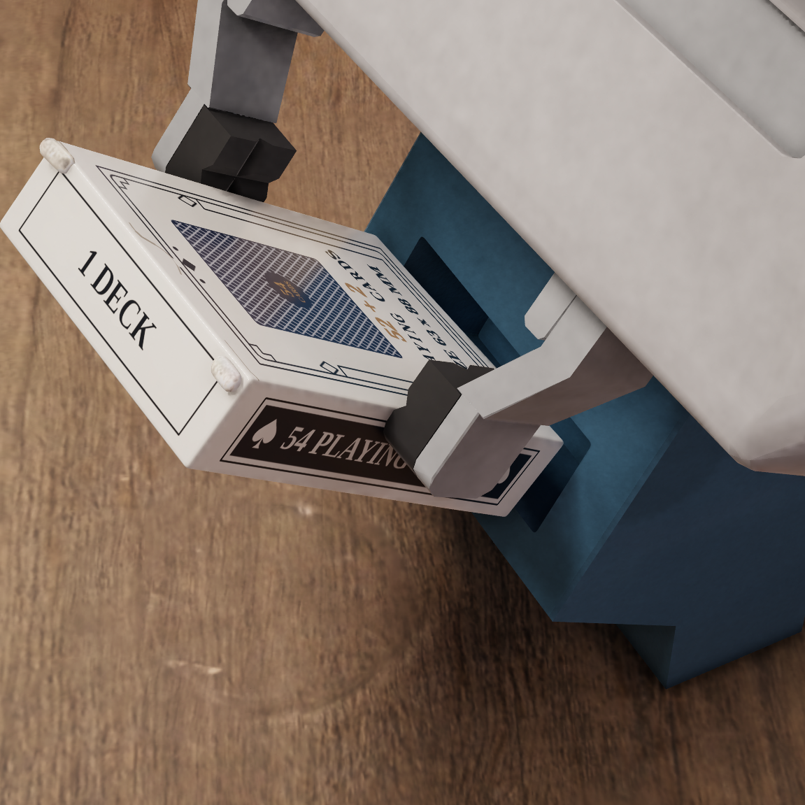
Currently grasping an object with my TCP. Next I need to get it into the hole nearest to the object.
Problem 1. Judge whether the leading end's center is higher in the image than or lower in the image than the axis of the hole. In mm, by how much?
0 mm
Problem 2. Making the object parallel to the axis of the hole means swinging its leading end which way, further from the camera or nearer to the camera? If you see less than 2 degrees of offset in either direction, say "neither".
Nearer
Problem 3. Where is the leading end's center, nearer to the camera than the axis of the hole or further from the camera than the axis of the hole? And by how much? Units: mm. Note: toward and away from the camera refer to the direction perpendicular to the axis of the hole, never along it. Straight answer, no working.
Nearer, 1 mm
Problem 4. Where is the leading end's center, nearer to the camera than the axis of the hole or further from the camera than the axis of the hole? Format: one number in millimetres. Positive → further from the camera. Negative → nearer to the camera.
-1
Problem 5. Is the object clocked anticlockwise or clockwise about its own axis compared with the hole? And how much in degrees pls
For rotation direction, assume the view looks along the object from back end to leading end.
0 degrees
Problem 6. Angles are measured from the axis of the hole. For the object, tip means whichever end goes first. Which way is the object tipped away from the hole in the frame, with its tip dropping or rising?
dropping
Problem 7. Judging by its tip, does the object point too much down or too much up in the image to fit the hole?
down
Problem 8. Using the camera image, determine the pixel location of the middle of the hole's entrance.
(476, 379)
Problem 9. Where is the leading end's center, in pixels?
(439, 372)
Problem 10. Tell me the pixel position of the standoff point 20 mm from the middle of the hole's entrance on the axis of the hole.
(399, 369)
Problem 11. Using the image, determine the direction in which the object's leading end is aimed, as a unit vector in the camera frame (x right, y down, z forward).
[0.58, 0.13, 0.80]
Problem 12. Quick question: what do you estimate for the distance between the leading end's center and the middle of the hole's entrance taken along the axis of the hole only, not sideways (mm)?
10 mm
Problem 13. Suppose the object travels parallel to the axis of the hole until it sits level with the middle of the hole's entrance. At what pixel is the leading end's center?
(478, 377)
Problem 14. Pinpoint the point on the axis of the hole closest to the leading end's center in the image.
(437, 374)
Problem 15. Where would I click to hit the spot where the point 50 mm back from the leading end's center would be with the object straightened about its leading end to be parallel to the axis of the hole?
(233, 345)
